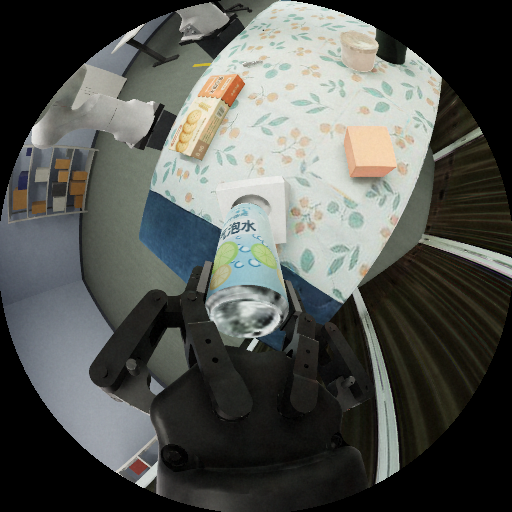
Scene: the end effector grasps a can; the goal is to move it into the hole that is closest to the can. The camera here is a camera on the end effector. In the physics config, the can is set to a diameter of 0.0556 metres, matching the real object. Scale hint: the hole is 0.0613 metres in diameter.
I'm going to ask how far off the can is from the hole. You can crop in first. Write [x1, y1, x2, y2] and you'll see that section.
[160, 110, 430, 380]
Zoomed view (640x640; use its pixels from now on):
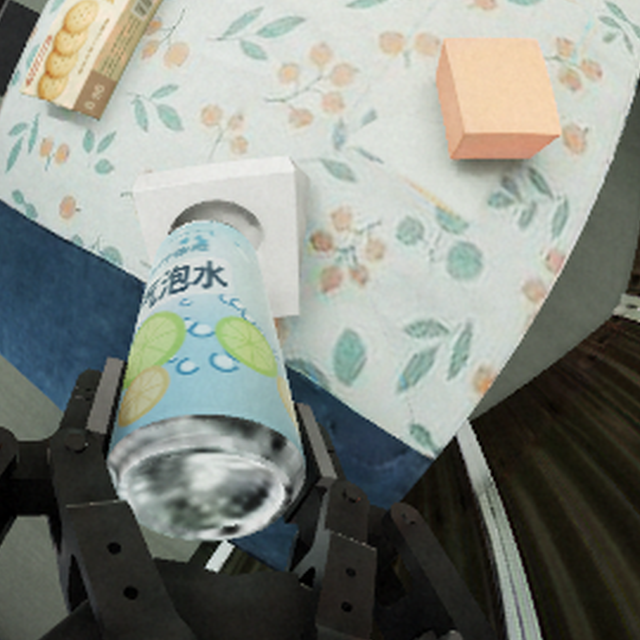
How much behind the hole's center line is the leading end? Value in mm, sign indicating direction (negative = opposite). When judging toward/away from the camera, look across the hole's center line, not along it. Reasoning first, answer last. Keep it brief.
Leading end at (206, 262), hole at (216, 244)
Gap along the axis ≈ 33.7 mm
Pushed straight in, it lands at (207, 233)
Its miss has a component of 11.4 px toward the viewer
Scale that way ≈ 1.41 px/mm
Offset = 11.4 / 1.41 = 8.1 mm
Answer: -8.1
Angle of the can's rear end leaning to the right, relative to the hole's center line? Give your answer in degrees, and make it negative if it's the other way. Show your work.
Leading end at (206, 262)
50 mm back along its center line: (205, 310)
If it were straight, that would be at (203, 323)
The difference has a component of 1.7 px to the right
At about 2.25 px/mm, that's 1.7 / 2.25 = 0.8 mm
Its rear end leans asin(0.8 / 50) = 1° that way, so its leading end points to the left
Answer: +1
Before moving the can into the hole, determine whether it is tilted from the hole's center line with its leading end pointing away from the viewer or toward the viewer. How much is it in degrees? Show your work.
If it were straight, the can would be seen about 33° from end-on
It's seen about 25° from end-on
Its rear end leans 33 - 25 = 8° toward the viewer, so its leading end points away from the viewer
Answer: 8° away
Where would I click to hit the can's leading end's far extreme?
(205, 303)
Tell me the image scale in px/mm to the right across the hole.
1.6
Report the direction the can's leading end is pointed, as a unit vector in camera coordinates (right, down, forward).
[-0.04, -0.59, 0.81]
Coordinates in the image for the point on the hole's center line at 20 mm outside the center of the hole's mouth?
(216, 262)
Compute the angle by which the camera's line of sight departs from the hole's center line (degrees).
30
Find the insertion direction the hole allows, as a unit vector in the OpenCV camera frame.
[-0.02, -0.69, 0.72]
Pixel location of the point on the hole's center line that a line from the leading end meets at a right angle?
(216, 275)
